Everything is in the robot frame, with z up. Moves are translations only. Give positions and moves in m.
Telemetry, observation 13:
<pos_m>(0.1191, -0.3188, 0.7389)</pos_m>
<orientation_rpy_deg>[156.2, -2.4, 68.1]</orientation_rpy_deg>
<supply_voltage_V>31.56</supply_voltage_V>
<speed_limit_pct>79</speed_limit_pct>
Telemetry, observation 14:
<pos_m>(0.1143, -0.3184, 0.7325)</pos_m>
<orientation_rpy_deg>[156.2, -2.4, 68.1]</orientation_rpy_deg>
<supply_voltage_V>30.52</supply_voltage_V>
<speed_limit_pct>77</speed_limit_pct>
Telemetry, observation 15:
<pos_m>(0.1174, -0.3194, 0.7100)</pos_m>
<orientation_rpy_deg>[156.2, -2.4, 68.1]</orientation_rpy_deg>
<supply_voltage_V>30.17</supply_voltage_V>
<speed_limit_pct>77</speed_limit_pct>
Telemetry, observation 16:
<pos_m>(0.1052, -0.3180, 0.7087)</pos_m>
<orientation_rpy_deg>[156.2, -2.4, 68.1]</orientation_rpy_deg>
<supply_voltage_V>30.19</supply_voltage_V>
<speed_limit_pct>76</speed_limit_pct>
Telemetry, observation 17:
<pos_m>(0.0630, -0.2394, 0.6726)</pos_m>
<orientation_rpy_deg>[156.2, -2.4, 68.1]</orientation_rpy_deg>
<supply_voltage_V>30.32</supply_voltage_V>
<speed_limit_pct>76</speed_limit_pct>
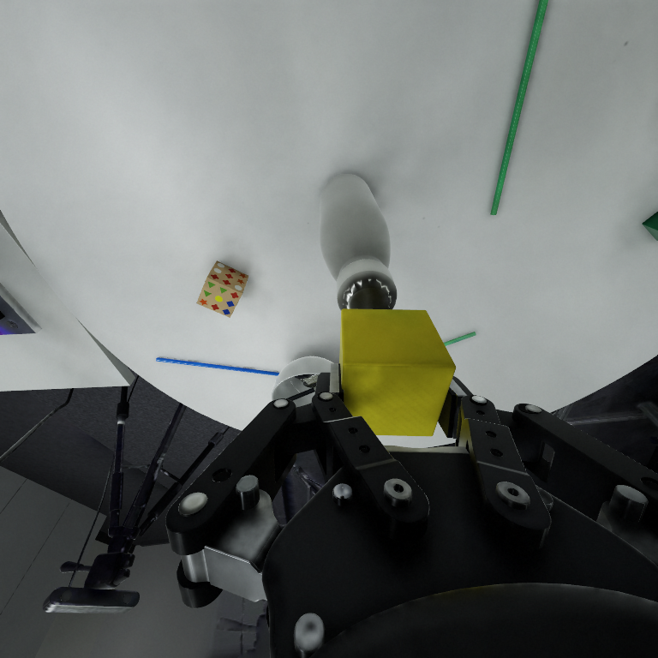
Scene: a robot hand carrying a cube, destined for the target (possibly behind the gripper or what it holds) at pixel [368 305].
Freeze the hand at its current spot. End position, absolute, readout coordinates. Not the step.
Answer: (0.0630, -0.2394, 0.6726)
